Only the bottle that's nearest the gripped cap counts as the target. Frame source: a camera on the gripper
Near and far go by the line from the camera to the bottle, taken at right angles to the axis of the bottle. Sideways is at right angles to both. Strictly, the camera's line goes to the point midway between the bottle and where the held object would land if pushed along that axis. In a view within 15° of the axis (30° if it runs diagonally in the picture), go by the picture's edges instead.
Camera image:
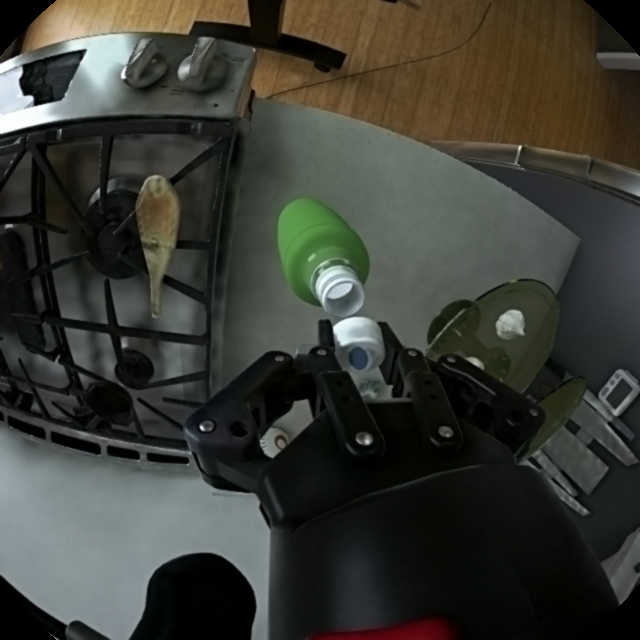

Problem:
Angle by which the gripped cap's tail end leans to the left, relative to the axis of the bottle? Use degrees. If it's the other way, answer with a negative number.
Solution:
12

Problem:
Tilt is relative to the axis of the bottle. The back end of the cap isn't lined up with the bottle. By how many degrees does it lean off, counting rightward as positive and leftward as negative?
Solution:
-12°

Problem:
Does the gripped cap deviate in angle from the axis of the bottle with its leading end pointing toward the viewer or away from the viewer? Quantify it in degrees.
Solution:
toward, 7°

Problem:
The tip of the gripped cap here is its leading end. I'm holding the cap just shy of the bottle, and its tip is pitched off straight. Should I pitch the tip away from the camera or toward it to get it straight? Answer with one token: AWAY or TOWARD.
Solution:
AWAY

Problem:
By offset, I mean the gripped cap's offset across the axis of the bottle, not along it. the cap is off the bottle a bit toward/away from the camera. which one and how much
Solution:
away, 15 mm

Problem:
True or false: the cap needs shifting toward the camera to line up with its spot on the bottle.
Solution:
True

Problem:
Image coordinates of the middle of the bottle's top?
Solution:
(345, 300)

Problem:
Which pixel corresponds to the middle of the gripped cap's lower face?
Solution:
(355, 335)

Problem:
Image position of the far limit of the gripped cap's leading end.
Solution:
(363, 350)

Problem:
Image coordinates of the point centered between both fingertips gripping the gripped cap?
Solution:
(351, 335)

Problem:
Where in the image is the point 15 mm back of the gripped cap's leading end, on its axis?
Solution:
(358, 356)

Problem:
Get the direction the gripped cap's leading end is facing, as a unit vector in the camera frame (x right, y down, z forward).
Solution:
[-0.03, -0.69, 0.72]

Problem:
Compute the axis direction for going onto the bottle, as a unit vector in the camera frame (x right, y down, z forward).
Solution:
[-0.17, -0.52, 0.83]

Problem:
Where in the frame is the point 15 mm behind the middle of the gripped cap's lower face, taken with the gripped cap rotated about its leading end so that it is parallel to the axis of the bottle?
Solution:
(362, 351)

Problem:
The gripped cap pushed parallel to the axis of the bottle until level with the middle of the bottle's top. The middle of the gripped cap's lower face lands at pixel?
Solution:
(348, 321)
